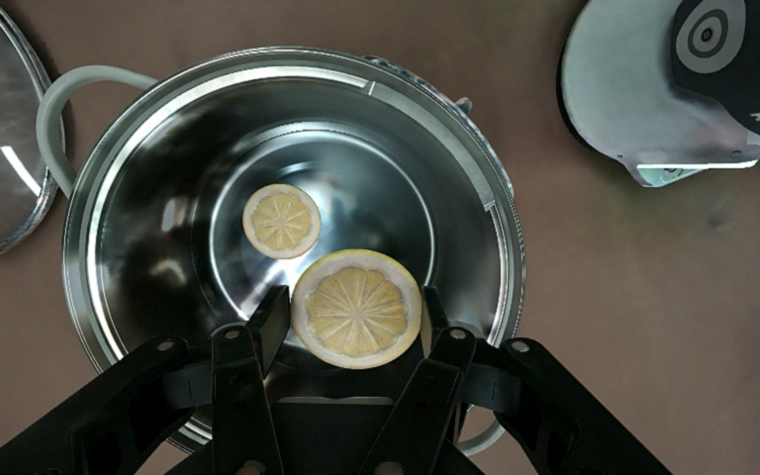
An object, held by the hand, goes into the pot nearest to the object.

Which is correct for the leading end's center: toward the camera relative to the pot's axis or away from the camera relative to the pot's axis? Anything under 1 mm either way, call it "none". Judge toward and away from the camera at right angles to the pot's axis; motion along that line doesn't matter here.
toward
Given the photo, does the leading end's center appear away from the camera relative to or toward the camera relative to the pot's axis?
toward
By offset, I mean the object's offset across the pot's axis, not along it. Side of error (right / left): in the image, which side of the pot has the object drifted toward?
Right
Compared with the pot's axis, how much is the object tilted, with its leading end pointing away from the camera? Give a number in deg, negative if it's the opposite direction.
-5
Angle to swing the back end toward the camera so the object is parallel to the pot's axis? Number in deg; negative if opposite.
5
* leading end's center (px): (357, 309)
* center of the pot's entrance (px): (304, 288)
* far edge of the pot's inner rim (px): (264, 444)
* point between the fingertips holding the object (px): (357, 301)
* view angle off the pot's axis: 24 degrees
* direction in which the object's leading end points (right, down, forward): [-0.01, -0.31, 0.95]
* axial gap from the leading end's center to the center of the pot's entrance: 37.8 mm
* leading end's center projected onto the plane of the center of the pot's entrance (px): (359, 280)
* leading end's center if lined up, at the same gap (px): (290, 319)
